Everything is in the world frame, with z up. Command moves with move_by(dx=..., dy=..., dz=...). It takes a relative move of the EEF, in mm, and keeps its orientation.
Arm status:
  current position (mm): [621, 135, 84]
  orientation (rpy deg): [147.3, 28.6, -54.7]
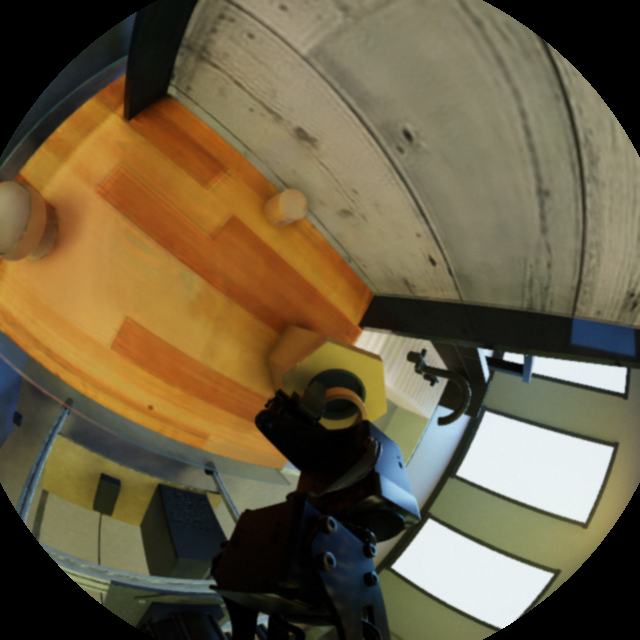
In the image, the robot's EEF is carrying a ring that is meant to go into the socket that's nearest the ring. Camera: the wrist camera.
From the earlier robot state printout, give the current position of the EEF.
[621, 135, 84]
